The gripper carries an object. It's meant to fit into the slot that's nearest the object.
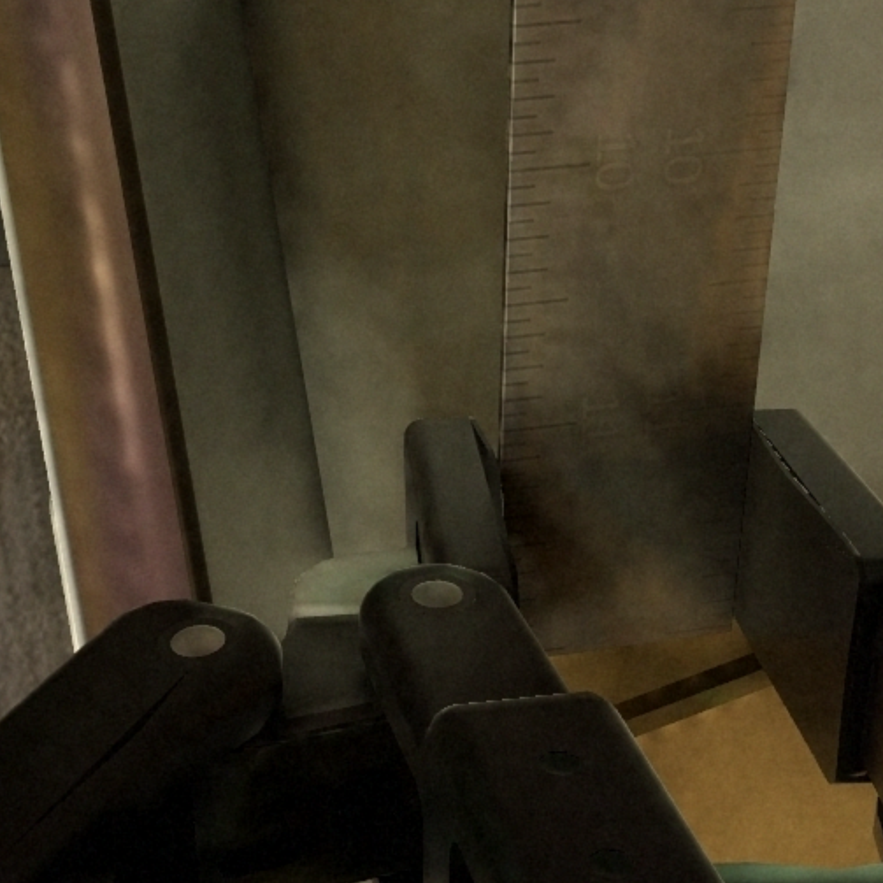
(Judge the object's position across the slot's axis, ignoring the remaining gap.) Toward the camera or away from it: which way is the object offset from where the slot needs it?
Toward

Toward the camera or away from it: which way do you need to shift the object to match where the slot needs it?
Away

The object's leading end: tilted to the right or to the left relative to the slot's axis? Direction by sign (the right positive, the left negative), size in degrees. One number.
-15

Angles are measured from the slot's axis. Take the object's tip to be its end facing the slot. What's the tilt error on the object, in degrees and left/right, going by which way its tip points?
15° left

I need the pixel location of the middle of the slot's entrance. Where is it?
(710, 678)

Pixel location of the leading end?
(612, 645)

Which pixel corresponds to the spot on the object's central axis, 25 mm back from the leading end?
(627, 426)

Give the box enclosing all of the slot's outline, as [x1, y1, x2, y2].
[585, 626, 837, 732]

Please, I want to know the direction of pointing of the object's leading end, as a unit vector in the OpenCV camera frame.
[0.04, 0.91, 0.42]

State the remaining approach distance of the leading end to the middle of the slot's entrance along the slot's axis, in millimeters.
11.7 mm

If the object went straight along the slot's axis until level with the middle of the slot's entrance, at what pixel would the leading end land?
(636, 735)

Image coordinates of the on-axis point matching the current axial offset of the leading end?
(689, 590)

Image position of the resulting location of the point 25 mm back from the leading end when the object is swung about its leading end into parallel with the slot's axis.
(558, 436)
